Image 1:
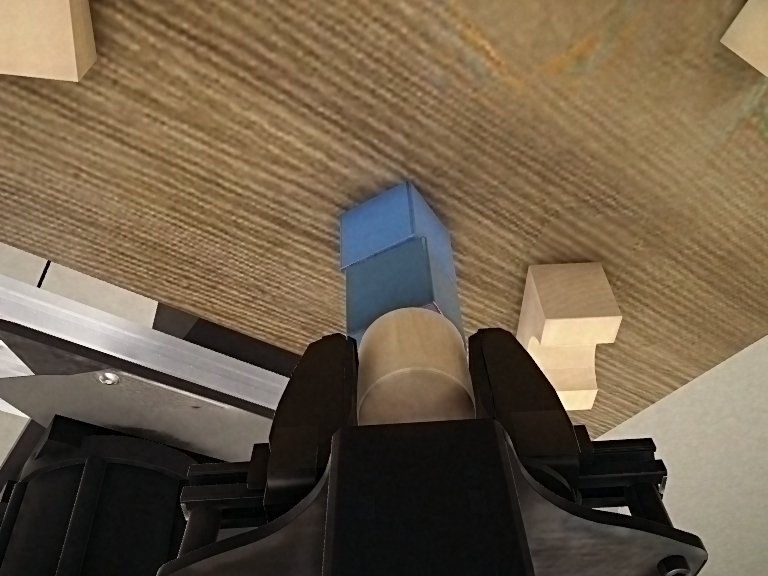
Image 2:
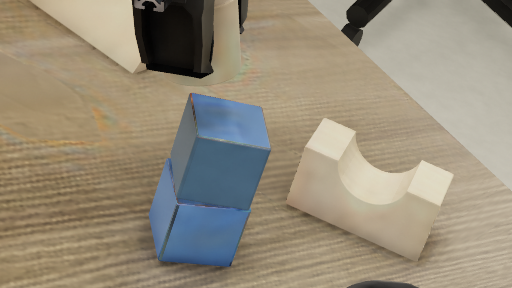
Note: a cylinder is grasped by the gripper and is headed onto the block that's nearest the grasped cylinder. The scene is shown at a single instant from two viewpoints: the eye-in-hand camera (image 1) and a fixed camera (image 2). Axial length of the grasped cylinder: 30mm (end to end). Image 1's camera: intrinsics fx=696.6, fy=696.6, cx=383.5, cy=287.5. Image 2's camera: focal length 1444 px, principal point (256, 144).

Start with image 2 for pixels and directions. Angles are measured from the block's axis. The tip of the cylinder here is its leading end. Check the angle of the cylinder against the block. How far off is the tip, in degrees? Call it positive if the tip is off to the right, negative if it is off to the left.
+20°
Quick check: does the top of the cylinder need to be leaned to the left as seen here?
No.
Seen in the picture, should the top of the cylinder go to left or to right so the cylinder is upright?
right
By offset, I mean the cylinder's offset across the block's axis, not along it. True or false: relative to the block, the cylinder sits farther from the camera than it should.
True
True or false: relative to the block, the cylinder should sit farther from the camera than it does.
False
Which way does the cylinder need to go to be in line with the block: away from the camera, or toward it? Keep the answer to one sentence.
It needs to go toward the camera.
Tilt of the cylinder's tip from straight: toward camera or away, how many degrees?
Toward, 2°
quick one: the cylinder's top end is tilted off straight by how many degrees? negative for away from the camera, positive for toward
-2°
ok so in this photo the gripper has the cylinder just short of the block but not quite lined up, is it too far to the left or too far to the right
too far to the left
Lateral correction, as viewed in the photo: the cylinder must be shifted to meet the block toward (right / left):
Right
